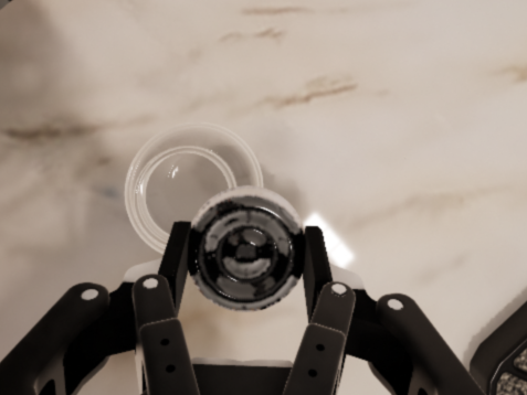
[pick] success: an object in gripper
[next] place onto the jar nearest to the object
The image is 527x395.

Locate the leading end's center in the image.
[247, 243]
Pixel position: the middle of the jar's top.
[184, 198]
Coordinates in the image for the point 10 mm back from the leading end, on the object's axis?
[246, 251]
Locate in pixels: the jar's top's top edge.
[185, 147]
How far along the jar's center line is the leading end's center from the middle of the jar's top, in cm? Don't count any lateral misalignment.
Unclear when looking along the axis: probably 0.00 to 1.10 cm. A side view would settle it.
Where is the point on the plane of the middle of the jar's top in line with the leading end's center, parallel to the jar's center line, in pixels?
[247, 239]
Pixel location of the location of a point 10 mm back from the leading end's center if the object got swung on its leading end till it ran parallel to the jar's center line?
[246, 247]
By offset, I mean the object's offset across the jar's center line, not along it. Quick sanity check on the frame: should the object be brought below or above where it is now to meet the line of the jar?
Above
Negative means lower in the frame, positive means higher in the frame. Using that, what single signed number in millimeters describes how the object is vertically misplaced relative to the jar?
-19.2 mm
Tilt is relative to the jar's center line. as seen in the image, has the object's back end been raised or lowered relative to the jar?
it's been lowered.
